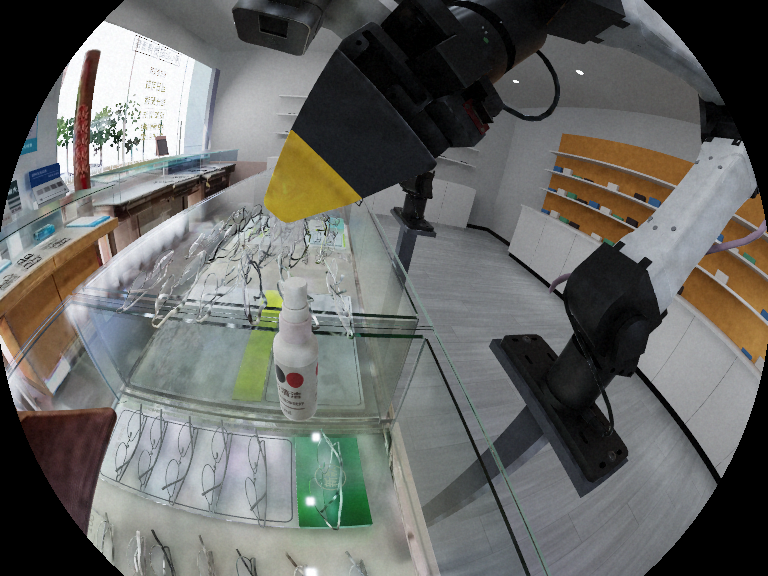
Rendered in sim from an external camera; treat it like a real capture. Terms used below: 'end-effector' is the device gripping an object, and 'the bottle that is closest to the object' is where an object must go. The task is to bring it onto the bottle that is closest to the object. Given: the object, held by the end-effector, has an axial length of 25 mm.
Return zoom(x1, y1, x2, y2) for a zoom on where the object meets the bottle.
zoom(250, 200, 350, 300)
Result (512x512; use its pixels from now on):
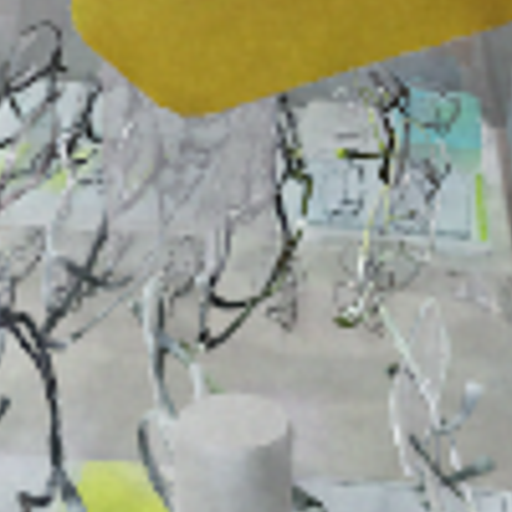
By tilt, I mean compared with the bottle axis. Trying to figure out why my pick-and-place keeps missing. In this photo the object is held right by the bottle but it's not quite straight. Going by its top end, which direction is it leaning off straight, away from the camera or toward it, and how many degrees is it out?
Away from the camera, 6°
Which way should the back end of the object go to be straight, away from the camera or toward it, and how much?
Toward the camera, 6 degrees.
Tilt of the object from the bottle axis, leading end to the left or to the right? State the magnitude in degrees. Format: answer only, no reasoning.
5° right
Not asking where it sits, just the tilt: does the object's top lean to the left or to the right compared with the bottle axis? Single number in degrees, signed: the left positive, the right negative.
5
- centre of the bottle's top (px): [233, 419]
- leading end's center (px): [192, 253]
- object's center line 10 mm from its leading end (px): [187, 151]
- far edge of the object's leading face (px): [195, 230]
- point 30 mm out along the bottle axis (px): [247, 138]
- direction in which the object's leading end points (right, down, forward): [-0.07, 0.91, 0.41]
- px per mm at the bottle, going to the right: 9.6
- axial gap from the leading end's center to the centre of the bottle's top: 0.0181 m
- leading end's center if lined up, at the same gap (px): [240, 255]
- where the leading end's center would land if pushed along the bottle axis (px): [188, 418]
